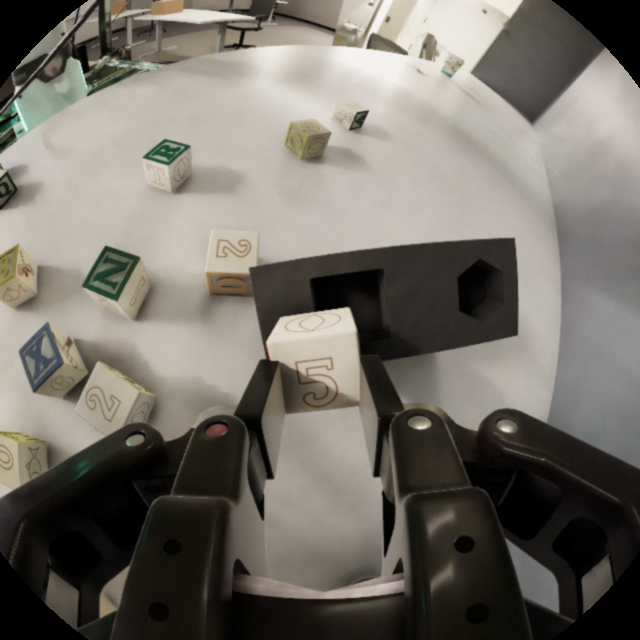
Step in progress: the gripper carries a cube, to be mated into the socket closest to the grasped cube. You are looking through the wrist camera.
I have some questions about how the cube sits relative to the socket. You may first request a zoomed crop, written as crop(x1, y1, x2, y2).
crop(210, 270, 430, 490)
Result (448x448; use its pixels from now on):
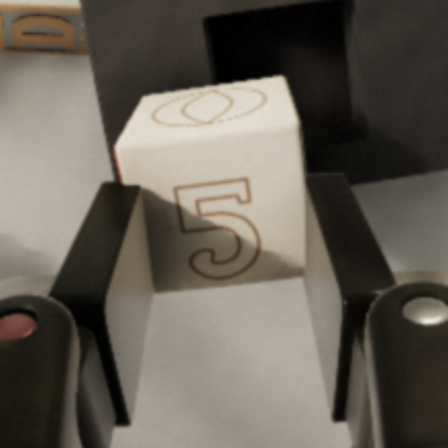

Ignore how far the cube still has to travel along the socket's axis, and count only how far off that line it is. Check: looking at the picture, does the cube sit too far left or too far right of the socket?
Too far left

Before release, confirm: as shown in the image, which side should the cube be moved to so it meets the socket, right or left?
Right

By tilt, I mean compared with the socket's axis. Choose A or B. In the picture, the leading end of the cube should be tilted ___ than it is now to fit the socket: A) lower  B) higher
A

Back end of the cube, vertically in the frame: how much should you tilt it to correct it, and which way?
4°, up

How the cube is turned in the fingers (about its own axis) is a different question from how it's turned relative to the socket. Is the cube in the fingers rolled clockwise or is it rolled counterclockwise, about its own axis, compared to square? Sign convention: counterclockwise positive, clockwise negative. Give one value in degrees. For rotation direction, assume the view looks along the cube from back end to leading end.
6

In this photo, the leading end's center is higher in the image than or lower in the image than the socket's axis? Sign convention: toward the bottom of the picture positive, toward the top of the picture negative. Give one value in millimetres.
15.1

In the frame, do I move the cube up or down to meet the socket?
up
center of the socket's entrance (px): (288, 79)
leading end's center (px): (224, 150)
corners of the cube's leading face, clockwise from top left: (141, 95), (285, 74), (301, 201), (168, 218)
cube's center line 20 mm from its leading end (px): (221, 190)
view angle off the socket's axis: 11°
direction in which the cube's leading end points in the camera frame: [0.03, -0.29, 0.96]
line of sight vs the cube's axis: 22°

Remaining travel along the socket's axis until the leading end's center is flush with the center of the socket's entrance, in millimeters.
Unclear from nearly end-on: roughly 0 to 7 mm. A side view would help.
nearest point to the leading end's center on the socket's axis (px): (289, 82)
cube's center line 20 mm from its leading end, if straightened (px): (221, 182)
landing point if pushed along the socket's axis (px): (224, 146)
